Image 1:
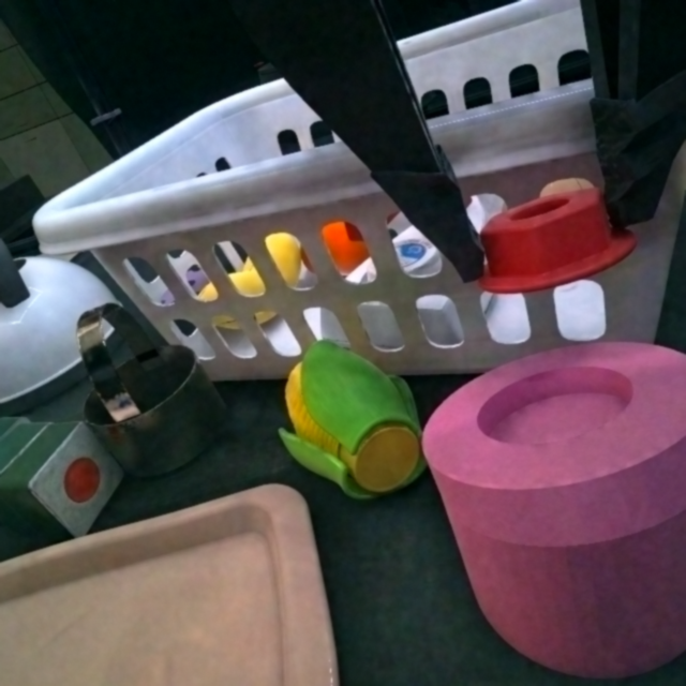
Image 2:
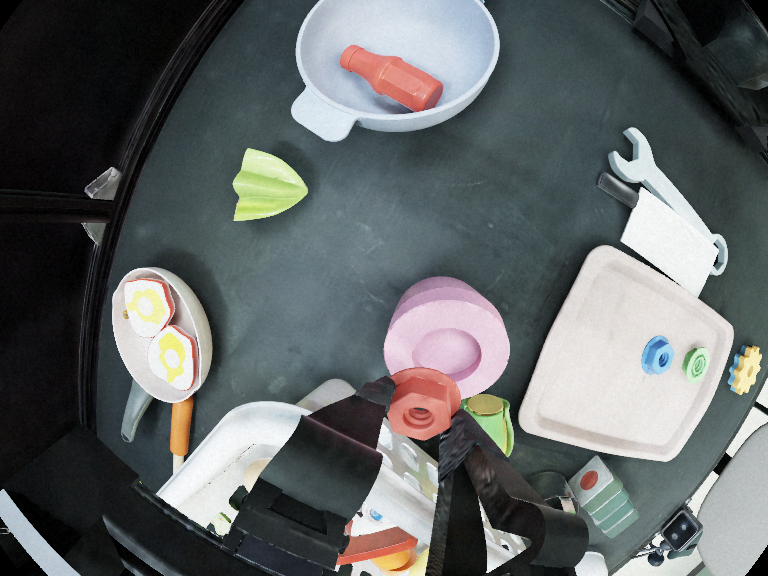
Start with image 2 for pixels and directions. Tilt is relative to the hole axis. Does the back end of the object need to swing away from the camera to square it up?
Yes

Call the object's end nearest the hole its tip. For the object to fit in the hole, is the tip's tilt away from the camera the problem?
Yes

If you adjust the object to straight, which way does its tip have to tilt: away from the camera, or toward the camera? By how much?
Toward the camera, 3.9 degrees

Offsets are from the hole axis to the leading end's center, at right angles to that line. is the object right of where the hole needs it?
no

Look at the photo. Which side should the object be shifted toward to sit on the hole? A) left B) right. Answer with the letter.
B
